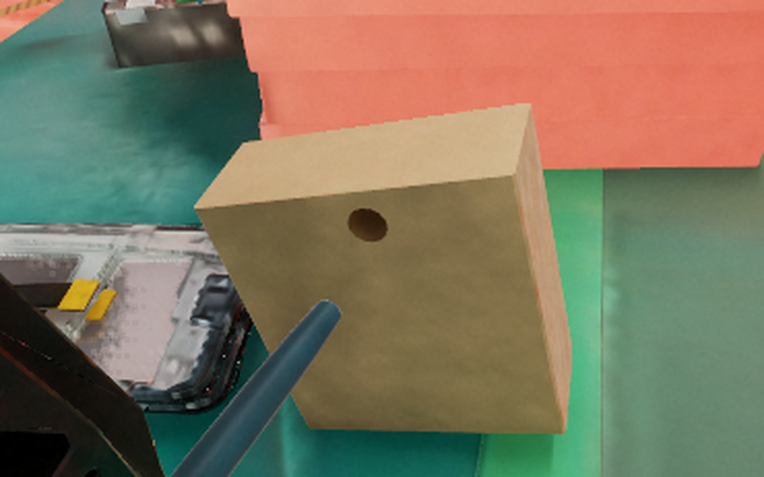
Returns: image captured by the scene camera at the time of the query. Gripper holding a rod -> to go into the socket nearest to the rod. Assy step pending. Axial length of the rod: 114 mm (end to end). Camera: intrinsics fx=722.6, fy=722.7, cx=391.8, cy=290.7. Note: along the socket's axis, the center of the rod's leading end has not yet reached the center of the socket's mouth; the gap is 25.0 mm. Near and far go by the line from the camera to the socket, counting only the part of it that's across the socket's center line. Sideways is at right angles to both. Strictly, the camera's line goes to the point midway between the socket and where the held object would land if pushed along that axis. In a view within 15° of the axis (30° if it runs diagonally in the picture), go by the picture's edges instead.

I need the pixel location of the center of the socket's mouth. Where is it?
(367, 225)

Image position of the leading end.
(331, 307)

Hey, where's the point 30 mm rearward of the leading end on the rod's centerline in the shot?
(232, 434)

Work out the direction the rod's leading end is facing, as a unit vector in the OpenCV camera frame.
[0.45, -0.63, 0.64]

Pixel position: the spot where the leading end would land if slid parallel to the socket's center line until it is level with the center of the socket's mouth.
(368, 226)

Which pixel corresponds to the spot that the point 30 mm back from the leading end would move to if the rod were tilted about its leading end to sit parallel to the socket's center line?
(270, 442)

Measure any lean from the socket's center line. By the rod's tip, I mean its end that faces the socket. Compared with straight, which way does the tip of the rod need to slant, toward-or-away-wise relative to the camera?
Away from the camera

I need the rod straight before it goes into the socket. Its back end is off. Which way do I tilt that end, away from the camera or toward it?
Toward the camera.

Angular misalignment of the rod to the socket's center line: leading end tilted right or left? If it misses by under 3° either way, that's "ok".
Right

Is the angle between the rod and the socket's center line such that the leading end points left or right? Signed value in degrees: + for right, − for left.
11

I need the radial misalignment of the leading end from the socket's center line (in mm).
0.2 mm

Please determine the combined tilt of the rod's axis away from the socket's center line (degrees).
13°
